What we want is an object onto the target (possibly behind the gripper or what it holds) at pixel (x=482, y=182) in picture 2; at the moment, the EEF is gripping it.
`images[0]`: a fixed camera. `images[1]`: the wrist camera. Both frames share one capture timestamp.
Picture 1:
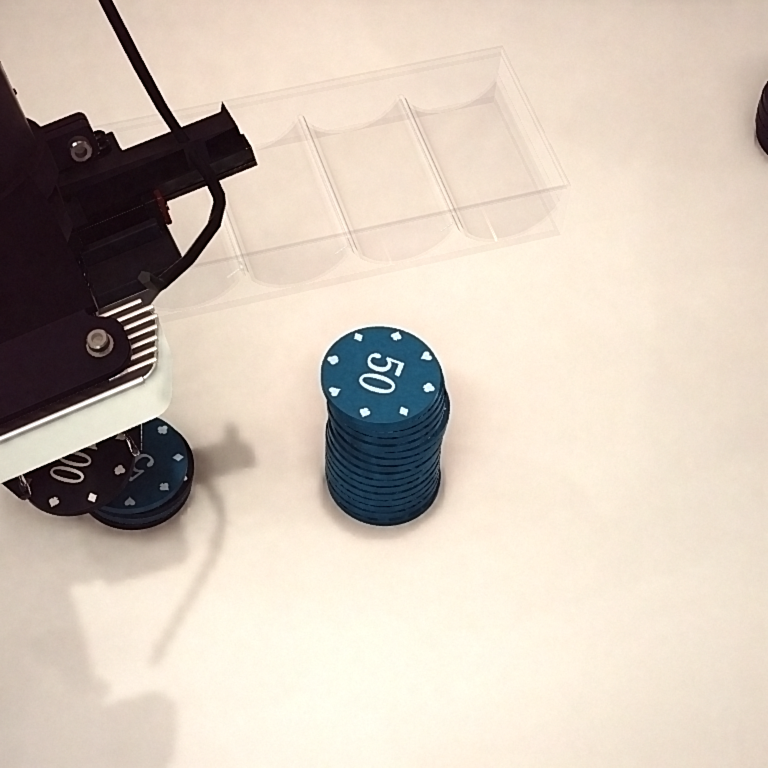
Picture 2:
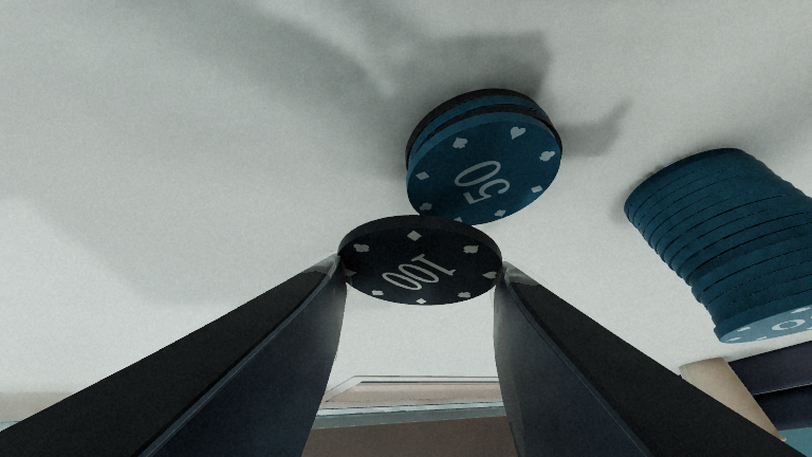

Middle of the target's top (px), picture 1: (129, 459)
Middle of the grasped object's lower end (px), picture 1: (76, 463)
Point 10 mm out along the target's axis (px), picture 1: (127, 442)
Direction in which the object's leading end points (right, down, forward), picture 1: [0.12, 0.53, 0.84]
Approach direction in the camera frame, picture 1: [-0.04, 0.58, 0.81]
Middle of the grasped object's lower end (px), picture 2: (418, 262)
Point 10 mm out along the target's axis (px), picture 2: (492, 214)
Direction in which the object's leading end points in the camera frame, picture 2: [0.06, -0.83, 0.56]
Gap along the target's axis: 17.0 mm
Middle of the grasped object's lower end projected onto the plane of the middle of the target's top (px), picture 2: (409, 206)
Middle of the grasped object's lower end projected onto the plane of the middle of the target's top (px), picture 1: (80, 492)
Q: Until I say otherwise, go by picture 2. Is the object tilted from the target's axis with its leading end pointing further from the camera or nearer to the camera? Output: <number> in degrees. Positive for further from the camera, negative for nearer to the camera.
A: 3
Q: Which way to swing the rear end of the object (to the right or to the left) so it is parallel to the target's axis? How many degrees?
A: 10° right
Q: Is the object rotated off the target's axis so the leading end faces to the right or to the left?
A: Right
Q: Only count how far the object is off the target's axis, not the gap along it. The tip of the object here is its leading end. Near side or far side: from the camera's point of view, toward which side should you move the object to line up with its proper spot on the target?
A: Near side
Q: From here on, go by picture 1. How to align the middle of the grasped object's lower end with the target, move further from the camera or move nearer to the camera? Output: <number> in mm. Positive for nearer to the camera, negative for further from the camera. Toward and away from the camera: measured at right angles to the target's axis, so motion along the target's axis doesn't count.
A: -10.1
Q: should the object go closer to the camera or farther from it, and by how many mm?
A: farther from the camera, 10.1 mm
